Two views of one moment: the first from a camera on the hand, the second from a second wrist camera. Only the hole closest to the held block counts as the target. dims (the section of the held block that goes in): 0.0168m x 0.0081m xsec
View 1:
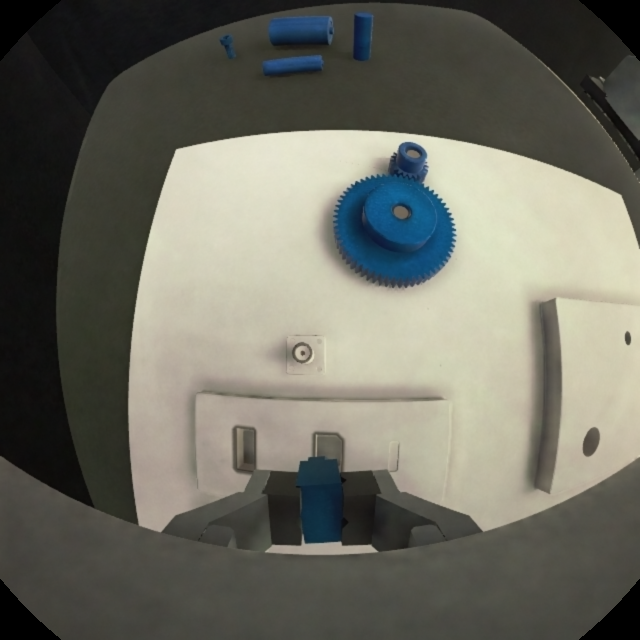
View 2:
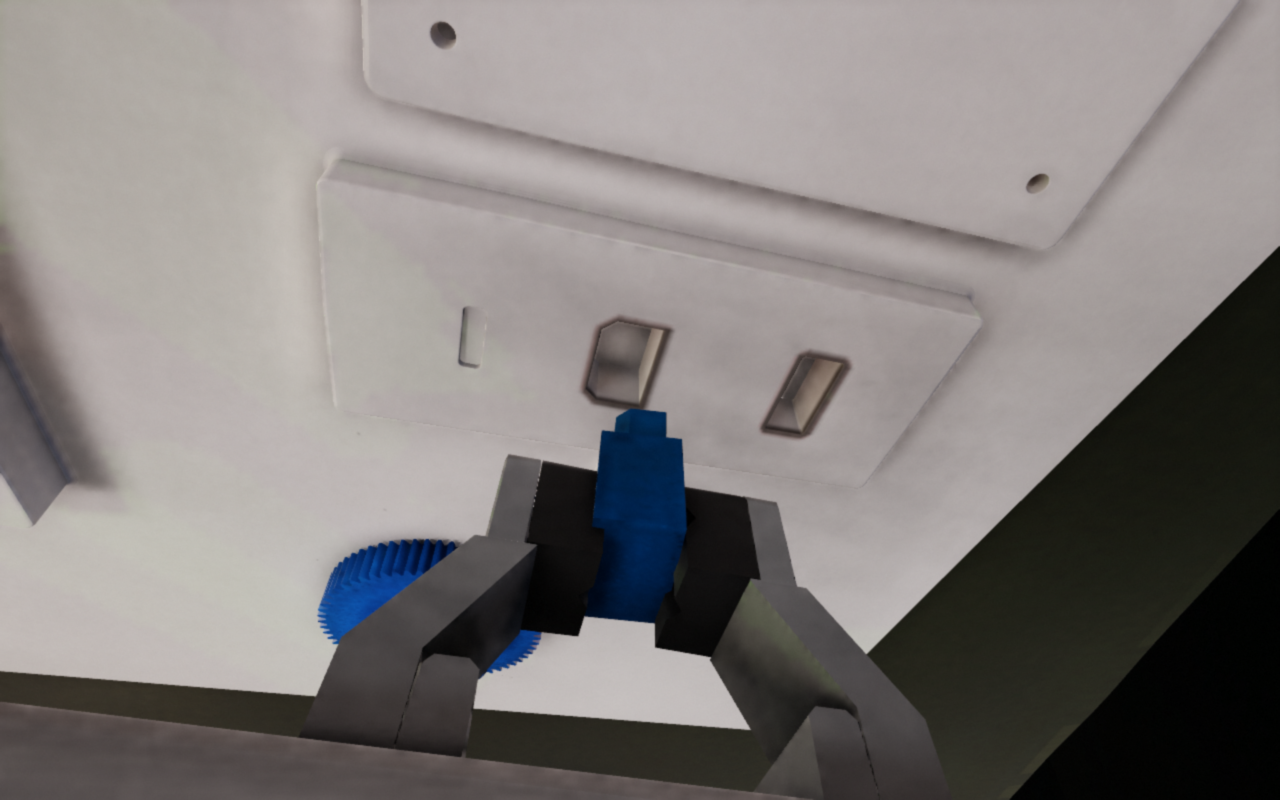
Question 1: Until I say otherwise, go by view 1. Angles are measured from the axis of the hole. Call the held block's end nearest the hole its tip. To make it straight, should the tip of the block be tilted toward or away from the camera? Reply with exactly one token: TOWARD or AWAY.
AWAY

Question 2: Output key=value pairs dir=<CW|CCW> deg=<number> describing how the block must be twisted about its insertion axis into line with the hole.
dir=CW deg=6

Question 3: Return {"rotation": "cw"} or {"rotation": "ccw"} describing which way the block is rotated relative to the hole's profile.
{"rotation": "ccw"}

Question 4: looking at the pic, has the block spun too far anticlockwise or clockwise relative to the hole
anticlockwise

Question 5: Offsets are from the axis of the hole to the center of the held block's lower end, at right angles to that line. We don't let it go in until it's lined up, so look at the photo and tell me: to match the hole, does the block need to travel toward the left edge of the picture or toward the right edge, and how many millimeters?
Toward the right edge, 1.7 mm

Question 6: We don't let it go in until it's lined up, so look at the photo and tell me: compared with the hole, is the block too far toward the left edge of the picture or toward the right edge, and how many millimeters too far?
Toward the left edge, 1.7 mm

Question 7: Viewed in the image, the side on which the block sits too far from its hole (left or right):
Left

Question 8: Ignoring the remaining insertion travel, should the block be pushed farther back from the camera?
No.

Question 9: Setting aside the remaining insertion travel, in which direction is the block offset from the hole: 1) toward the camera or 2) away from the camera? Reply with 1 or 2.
2

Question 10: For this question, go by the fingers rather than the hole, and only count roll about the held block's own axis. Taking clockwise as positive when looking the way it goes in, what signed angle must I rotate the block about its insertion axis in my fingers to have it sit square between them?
5°

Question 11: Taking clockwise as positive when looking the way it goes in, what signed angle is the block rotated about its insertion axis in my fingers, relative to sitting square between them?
-5°

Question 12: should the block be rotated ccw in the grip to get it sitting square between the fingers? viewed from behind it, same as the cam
no

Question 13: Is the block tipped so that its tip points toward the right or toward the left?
Its tip points toward the left.
